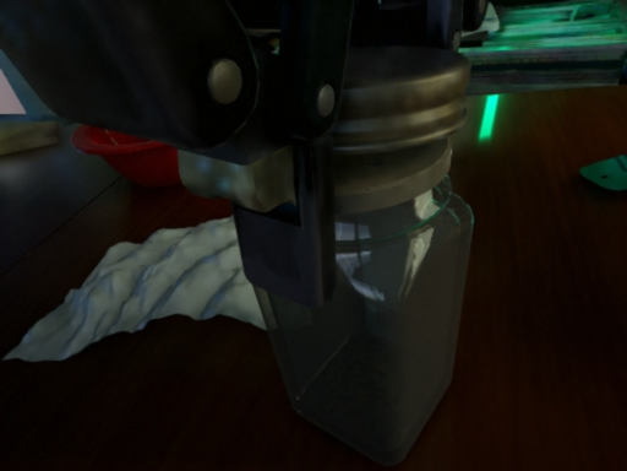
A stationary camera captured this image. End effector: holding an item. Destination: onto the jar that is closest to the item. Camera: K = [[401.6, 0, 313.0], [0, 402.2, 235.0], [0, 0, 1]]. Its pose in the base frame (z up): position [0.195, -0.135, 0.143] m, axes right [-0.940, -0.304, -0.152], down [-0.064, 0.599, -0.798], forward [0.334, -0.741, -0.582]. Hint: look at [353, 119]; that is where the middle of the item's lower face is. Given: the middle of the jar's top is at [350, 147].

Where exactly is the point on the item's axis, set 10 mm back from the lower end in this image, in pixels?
[352, 71]
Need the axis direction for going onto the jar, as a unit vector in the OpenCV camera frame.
[0.15, 0.80, 0.58]
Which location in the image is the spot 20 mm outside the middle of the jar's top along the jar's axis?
[340, 52]
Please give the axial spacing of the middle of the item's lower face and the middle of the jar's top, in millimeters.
4.9 mm
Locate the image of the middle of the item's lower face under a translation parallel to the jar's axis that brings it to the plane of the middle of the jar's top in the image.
[355, 139]
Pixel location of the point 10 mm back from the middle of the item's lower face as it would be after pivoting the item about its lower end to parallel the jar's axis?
[348, 72]
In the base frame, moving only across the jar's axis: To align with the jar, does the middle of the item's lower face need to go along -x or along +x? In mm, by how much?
+x, 0.1 mm
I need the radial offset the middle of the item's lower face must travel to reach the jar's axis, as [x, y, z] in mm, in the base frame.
[0.1, 4.0, 0.0]
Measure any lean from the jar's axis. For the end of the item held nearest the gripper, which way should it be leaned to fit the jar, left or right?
left
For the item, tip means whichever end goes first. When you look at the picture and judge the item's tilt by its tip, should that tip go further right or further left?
The tip should go further right.
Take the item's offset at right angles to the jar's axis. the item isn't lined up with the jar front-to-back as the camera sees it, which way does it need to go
forward, toward the camera
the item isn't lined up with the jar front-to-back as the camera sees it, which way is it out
back, away from the camera
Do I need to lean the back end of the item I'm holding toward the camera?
Yes.
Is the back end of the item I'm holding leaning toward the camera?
No.
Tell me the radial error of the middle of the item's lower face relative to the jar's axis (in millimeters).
4.0 mm
